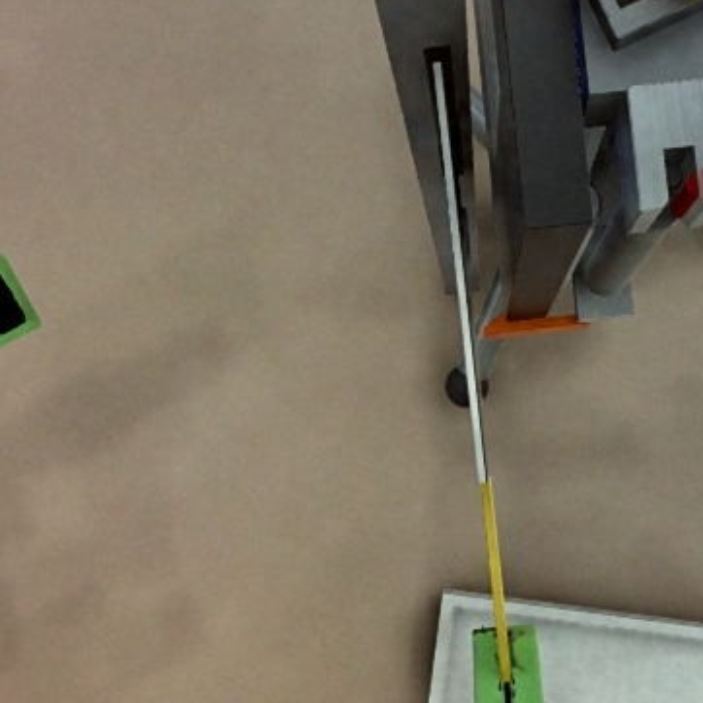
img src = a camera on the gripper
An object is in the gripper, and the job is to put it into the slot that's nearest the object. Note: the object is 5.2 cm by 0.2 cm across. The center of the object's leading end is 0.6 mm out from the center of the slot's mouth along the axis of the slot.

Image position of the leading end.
[447, 129]

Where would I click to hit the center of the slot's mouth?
[447, 123]

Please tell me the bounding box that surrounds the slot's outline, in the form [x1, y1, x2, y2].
[423, 44, 464, 177]

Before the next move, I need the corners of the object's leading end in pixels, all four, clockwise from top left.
[433, 62], [442, 60], [458, 177], [451, 178]

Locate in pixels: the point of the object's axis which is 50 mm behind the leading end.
[469, 327]

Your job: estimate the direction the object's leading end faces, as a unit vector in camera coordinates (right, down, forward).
[-0.11, -0.99, 0.02]

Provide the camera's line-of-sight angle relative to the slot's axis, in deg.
61 degrees

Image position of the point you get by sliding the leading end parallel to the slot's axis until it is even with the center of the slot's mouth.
[447, 127]

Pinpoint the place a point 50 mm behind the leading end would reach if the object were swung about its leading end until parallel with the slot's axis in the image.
[468, 328]

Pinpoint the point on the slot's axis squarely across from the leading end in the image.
[447, 125]

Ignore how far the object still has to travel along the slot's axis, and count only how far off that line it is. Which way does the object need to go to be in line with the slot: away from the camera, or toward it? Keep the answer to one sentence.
It needs to go toward the camera.

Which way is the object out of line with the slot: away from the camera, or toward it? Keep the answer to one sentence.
It is out of line away from the camera.

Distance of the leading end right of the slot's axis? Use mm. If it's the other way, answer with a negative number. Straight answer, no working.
0.0

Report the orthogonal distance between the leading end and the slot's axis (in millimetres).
1.8 mm
